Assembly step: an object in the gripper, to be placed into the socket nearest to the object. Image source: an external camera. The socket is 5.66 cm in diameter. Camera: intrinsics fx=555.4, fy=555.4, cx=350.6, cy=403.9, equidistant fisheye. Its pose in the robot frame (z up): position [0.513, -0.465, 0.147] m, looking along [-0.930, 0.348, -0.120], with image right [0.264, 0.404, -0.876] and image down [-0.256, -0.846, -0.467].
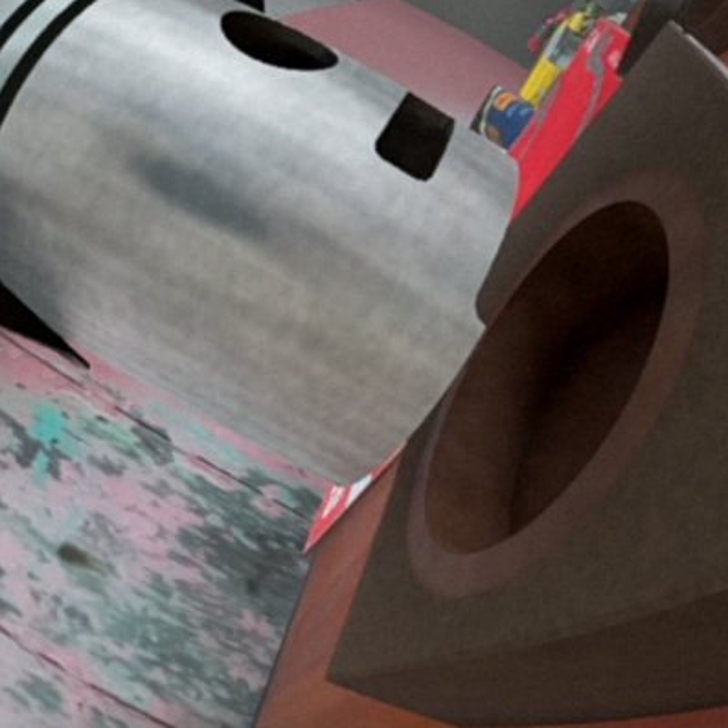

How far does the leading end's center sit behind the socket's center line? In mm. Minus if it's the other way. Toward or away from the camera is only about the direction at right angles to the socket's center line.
+9.0
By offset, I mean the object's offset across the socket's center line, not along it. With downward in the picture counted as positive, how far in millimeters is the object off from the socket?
+2.2 mm
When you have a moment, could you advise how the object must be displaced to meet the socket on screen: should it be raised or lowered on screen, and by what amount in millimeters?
Raised, 2.2 mm
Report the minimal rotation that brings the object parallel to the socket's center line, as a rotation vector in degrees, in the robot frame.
[-1, -4, 0]
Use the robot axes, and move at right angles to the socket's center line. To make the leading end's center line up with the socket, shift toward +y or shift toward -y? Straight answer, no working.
-y
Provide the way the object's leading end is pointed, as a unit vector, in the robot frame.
[-0.08, 0.01, -1.00]
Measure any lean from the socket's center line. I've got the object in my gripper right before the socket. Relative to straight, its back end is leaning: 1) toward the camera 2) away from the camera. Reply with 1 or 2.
1
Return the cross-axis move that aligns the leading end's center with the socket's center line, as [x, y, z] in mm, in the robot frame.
[8.8, -2.9, 0.0]
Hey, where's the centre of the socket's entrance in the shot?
(528, 367)
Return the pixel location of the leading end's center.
(419, 320)
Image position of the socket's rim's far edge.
(481, 341)
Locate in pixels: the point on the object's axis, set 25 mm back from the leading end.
(275, 236)
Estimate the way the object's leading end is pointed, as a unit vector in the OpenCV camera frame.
[0.86, 0.47, 0.20]
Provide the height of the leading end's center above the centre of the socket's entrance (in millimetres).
15.6
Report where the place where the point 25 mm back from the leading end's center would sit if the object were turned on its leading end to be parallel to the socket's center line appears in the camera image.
(274, 241)
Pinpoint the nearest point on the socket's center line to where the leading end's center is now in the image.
(435, 312)
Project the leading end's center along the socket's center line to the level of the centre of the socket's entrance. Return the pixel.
(503, 369)
